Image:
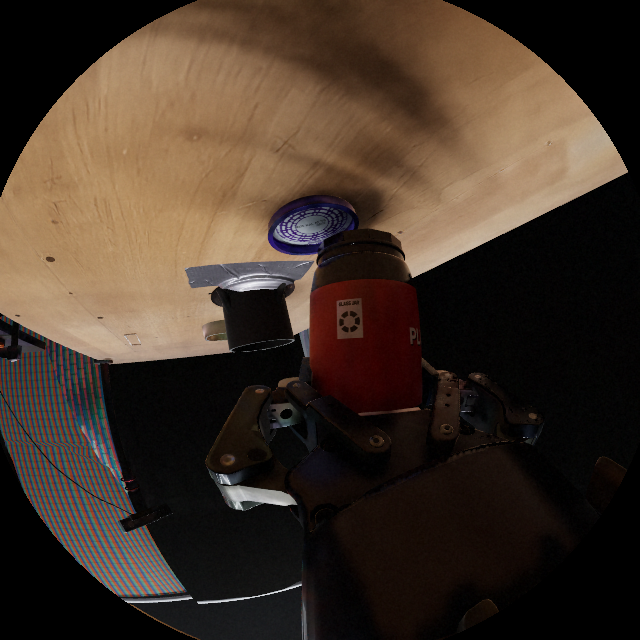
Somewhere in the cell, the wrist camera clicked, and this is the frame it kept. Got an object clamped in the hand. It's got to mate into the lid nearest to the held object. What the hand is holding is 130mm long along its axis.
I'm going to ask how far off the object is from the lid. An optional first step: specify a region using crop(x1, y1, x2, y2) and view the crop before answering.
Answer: crop(190, 100, 540, 450)
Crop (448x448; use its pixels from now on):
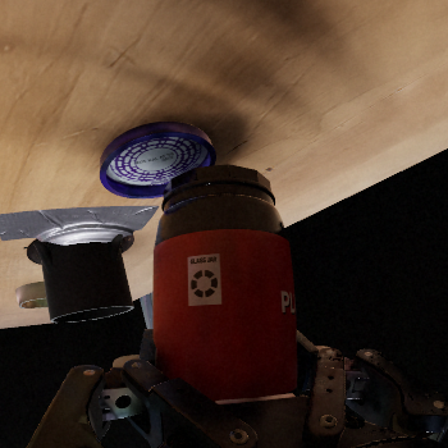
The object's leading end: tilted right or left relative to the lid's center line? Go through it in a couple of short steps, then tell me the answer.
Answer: Leading end at (217, 190)
50 mm back along its center line: (222, 279)
If it were straight, that would be at (241, 277)
The difference has a component of 18.3 px left
At about 1.93 px/mm, that's 18.3 / 1.93 = 9.5 mm
Its rear end leans asin(9.5 / 50) = 11° that way, so its leading end points right
=> right
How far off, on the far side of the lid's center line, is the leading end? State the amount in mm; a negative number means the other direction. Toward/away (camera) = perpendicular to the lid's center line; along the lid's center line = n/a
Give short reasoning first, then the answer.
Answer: Leading end at (217, 190), lid at (158, 170)
Gap along the axis ≈ 18.5 mm
Pushed straight in, it lands at (208, 163)
Its miss has a component of 6.2 px away from the camera
Scale that way ≈ 0.89 px/mm
Offset = 6.2 / 0.89 = 7.0 mm
=> 7.0
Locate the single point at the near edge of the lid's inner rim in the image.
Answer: (145, 140)
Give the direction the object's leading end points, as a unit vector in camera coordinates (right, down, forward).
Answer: [-0.01, -0.99, 0.17]
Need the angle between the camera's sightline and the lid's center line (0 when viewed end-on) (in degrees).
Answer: 59
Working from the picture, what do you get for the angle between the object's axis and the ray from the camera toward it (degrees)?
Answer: 64
